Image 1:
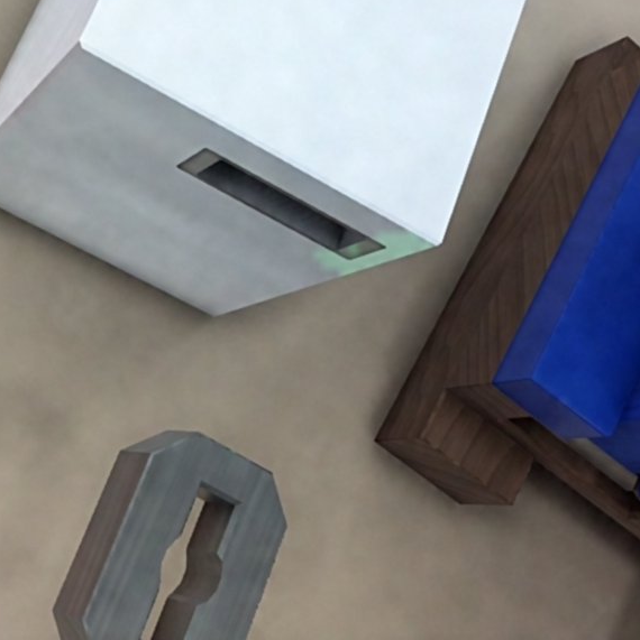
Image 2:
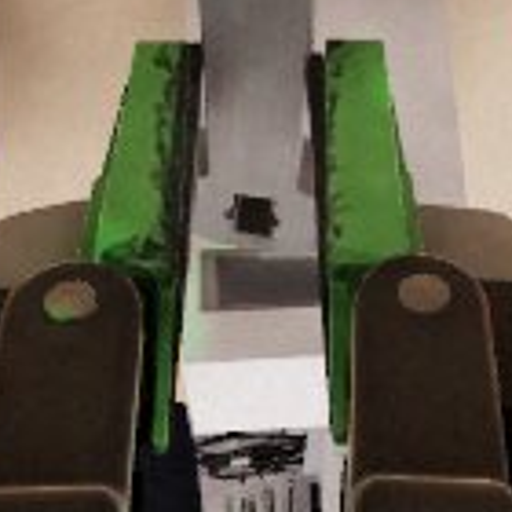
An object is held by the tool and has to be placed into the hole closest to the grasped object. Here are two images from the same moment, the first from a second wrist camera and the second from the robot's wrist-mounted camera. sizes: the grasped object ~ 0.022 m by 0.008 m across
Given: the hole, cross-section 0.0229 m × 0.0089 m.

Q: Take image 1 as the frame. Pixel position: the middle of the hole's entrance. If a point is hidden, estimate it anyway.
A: (280, 206)

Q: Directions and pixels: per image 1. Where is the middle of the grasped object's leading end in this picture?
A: (219, 451)

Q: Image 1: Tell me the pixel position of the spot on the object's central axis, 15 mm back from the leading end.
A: (174, 566)

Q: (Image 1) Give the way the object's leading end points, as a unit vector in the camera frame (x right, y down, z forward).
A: [0.36, -0.86, 0.37]

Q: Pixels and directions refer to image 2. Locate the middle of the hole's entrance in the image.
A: (279, 276)

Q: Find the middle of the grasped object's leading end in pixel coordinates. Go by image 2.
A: (256, 224)

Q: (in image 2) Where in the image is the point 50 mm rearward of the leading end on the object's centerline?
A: (259, 99)

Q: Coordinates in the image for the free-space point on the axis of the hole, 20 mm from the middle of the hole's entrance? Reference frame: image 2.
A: (280, 240)

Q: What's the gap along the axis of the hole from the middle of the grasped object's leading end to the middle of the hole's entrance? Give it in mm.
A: 33.4 mm

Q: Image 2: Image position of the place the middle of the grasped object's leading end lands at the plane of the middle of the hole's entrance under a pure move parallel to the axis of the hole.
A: (257, 286)

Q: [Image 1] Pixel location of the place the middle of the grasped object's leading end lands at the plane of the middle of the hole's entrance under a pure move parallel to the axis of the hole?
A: (310, 217)

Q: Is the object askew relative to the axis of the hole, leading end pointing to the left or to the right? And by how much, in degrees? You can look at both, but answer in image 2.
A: Left, 0.7 degrees

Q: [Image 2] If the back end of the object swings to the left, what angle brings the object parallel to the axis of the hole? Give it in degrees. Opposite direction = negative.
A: 0.7

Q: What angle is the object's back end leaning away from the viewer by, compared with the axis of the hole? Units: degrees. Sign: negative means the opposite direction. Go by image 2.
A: -1.0

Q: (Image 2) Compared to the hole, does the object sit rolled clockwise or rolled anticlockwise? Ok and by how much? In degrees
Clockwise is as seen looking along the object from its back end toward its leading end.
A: Clockwise, 11.8 degrees

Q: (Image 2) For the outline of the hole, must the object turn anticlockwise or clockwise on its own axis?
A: Anticlockwise
